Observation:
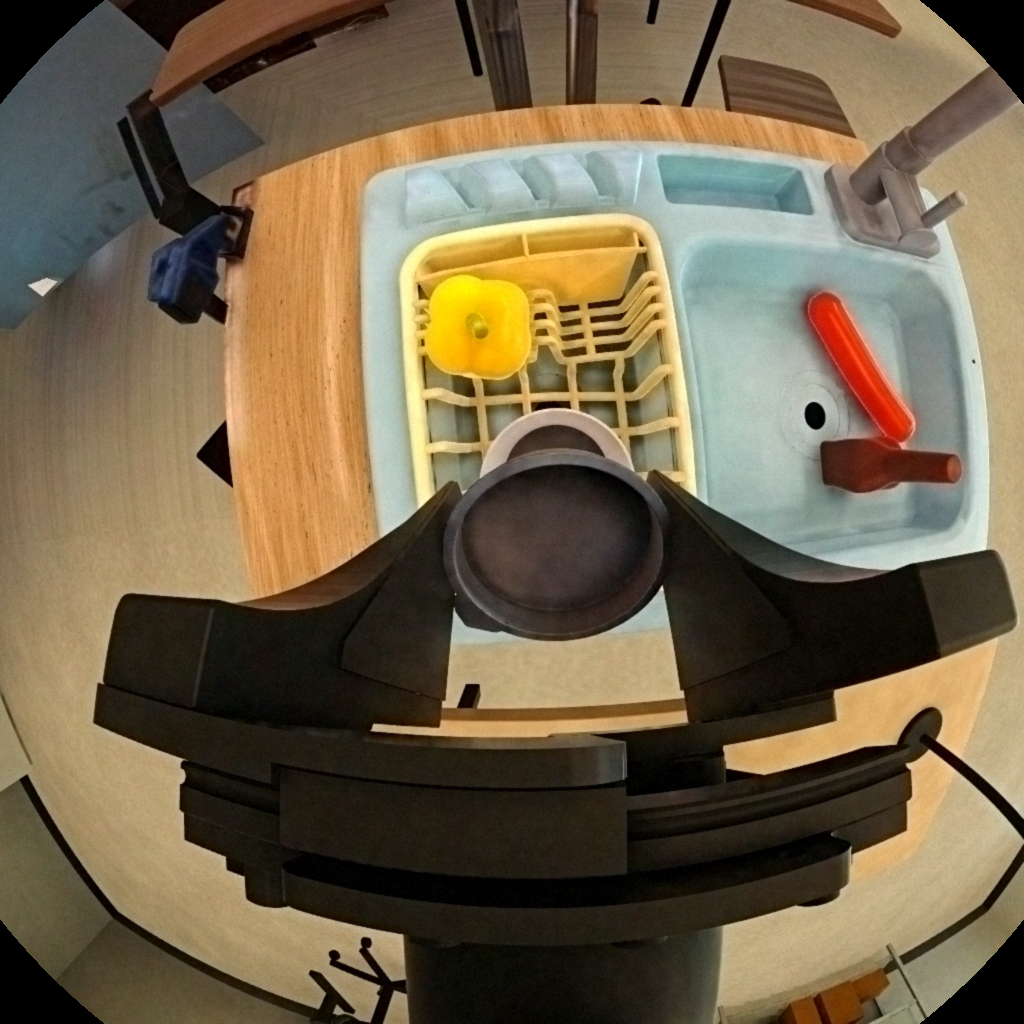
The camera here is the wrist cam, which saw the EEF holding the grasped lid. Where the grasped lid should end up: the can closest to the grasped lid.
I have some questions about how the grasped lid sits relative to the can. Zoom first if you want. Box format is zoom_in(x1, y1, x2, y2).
zoom_in(370, 380, 760, 770)
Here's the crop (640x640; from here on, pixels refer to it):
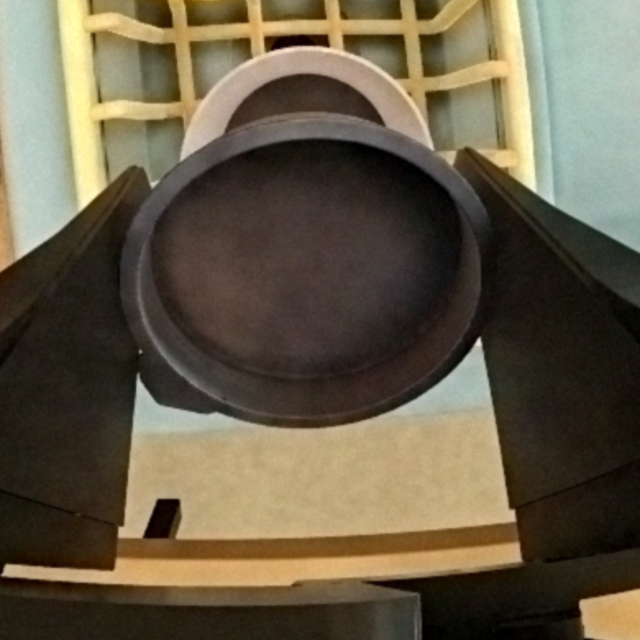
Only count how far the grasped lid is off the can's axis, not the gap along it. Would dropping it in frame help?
No
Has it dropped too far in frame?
Yes
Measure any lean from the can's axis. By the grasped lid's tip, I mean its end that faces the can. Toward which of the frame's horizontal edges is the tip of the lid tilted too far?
Toward the top edge
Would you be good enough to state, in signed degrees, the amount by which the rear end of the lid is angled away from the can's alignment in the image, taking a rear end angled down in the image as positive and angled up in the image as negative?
+24°
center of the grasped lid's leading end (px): [307, 259]
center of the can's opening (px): [308, 175]
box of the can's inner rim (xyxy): [184, 51, 430, 297]
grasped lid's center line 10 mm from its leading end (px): [310, 292]
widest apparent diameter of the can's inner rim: 250 px
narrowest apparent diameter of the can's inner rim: 245 px
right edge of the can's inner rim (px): [432, 177]
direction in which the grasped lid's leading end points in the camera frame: [0.04, -0.51, 0.86]
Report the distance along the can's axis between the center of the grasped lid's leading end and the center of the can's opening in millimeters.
Hard to tell when looking along the axis: about 30 to 49 mm. A side view would help.
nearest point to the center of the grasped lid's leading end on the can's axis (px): [311, 190]
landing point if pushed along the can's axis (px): [305, 228]
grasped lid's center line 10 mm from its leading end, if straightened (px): [308, 269]
